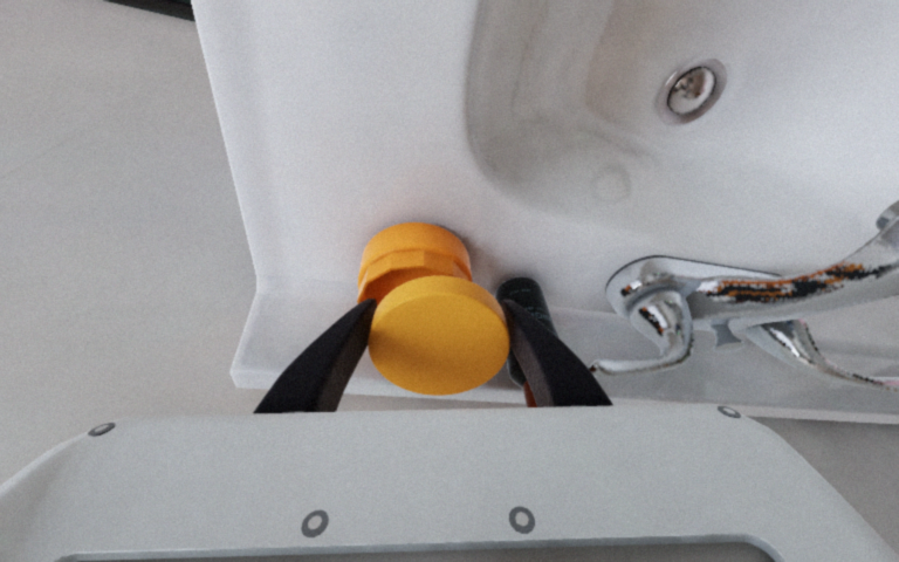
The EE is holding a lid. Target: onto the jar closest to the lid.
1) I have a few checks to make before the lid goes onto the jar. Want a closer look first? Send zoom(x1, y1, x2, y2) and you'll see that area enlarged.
zoom(260, 230, 570, 540)
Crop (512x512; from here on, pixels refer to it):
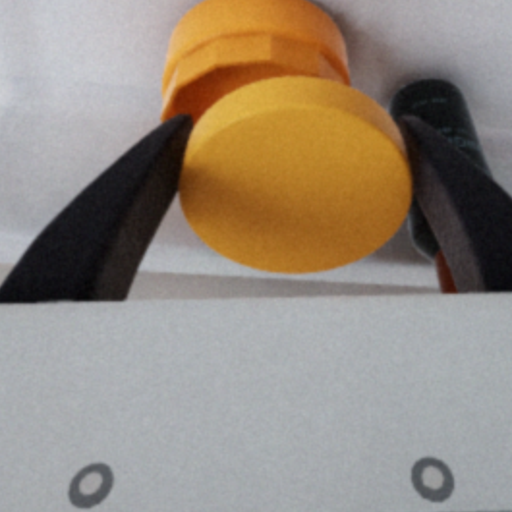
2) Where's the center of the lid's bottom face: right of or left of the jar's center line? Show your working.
Leading end at [296, 165], jar at [256, 127]
Gap along the axis ≈ 17.1 mm
Pushed straight on, it lands at [295, 127]
Its miss has a component of 38.6 px right
Scale that way ≈ 2.79 px/mm
Offset = 38.6 / 2.79 = 13.8 mm
Answer: right
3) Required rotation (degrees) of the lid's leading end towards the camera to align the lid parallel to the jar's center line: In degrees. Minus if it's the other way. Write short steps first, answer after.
Leading end at [296, 165]
10 mm back along its center line: [296, 186]
If it were straight, that would be at [297, 190]
The difference has a component of 3.4 px closer to the camera
At about 1.76 px/mm, that's 3.4 / 1.76 = 1.9 mm
Its back end leans asin(1.9 / 10) = 11° that way, so its leading end points farther from the camera
Answer: 11
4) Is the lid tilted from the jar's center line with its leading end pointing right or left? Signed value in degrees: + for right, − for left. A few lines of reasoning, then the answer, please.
Leading end at [296, 165]
10 mm back along its center line: [296, 186]
If it were straight, that would be at [297, 190]
The difference has a component of 0.8 px left
At about 3.08 px/mm, that's 0.8 / 3.08 = 0.3 mm
Its back end leans asin(0.3 / 10) = 2° that way, so its leading end points right
Answer: 2
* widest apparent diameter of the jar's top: 186 px
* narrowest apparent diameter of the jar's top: 121 px
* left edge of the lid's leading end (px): [186, 165]
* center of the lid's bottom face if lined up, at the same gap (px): [255, 166]
